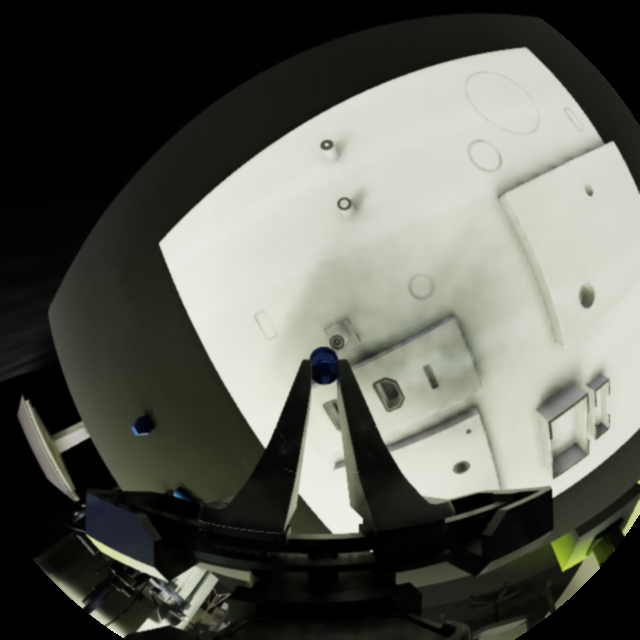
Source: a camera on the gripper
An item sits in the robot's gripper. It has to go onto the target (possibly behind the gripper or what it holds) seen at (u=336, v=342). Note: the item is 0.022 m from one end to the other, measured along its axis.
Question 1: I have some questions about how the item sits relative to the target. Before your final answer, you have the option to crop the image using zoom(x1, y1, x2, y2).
zoom(260, 310, 360, 410)
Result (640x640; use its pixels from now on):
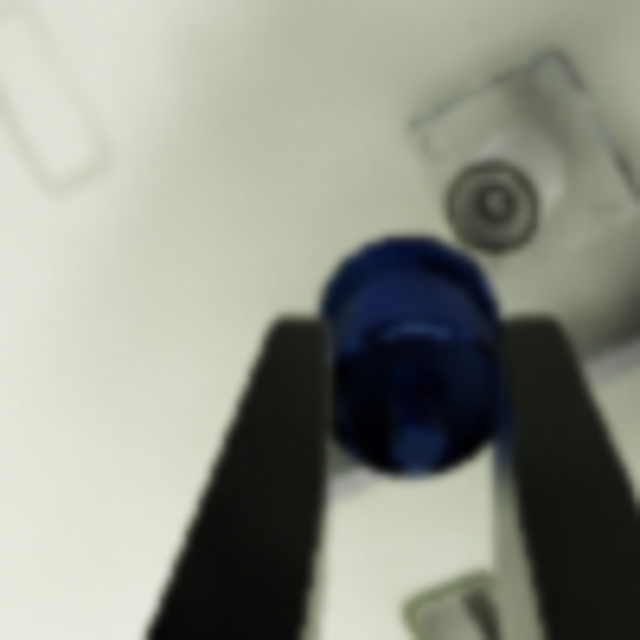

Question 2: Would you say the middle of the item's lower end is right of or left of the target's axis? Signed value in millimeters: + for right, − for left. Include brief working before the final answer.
Leading end at (408, 315), target at (492, 210)
Gap along the axis ≈ 15.1 mm
Pushed straight on, it lands at (447, 265)
Its miss has a component of 44.0 px left
Scale that way ≈ 11.23 px/mm
Offset = 44.0 / 11.23 = 3.9 mm
So: -3.9

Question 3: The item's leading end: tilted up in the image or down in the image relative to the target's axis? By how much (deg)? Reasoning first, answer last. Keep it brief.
Leading end at (408, 315)
20 mm back along its center line: (417, 438)
If it were straight, that would be at (341, 401)
The difference has a component of 34.2 px down in the image
At about 13.53 px/mm, that's 34.2 / 13.53 = 2.5 mm
Its tail end leans asin(2.5 / 20) = 7° that way, so its leading end points up in the image
So: up, 7°

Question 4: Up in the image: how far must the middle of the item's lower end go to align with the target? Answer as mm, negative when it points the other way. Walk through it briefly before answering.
Leading end at (408, 315), target at (492, 210)
Gap along the axis ≈ 15.1 mm
Pushed straight on, it lands at (447, 265)
Its miss has a component of 57.8 px down in the image
Scale that way ≈ 11.02 px/mm
Offset = 57.8 / 11.02 = 5.2 mm
So: 5.2

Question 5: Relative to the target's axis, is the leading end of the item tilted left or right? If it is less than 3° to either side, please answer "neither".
left

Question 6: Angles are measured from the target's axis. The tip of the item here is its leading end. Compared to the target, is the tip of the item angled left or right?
Left.
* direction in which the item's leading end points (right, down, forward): [-0.02, -0.28, 0.96]
